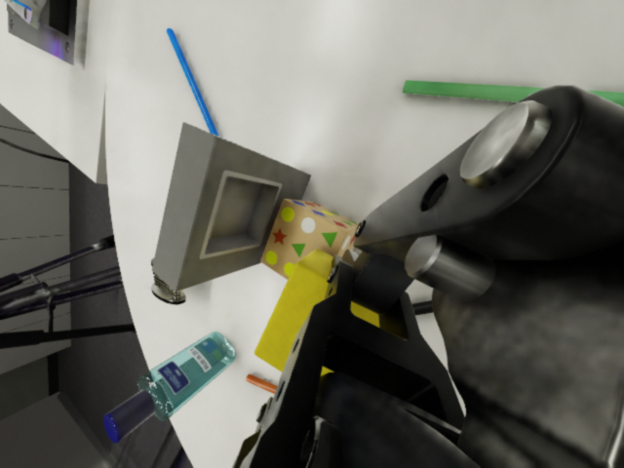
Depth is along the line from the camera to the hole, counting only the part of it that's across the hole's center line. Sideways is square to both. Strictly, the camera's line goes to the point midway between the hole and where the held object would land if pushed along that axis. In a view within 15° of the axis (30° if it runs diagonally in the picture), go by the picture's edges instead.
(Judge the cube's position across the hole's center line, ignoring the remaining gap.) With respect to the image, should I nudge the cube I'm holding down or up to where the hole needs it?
up
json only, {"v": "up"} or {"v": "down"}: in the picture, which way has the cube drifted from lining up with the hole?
{"v": "down"}
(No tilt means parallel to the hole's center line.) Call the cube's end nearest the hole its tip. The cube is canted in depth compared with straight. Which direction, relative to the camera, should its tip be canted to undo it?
Away from the camera
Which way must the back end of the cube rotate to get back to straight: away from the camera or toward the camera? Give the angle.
Toward the camera, 10°
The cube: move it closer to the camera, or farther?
Farther
